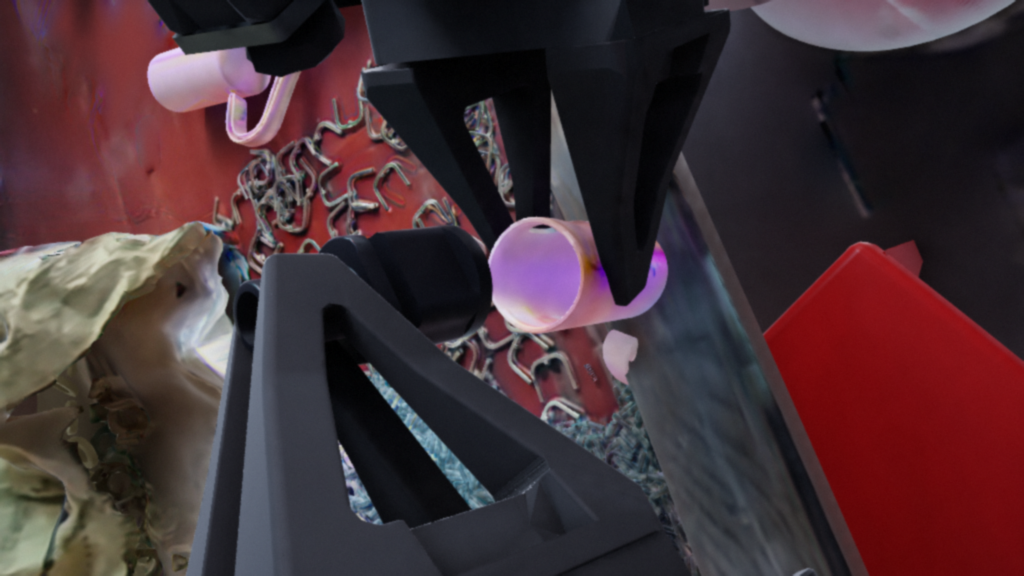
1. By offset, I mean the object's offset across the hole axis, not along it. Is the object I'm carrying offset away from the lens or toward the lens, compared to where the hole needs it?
It's offset away from the lens.
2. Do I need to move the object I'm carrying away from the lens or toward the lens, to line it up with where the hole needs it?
I need to move it toward the lens.
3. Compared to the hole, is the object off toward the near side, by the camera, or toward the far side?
Toward the far side, 5.7 mm.
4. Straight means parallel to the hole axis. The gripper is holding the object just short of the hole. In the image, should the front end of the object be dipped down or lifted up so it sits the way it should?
down
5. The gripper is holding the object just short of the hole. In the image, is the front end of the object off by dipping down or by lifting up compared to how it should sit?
up
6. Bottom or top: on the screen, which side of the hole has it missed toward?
bottom
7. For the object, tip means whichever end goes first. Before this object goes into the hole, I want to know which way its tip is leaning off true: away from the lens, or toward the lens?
Toward the lens
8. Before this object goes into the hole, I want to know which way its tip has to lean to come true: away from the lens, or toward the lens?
Away from the lens
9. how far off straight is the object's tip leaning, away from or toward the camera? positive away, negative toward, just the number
-9°
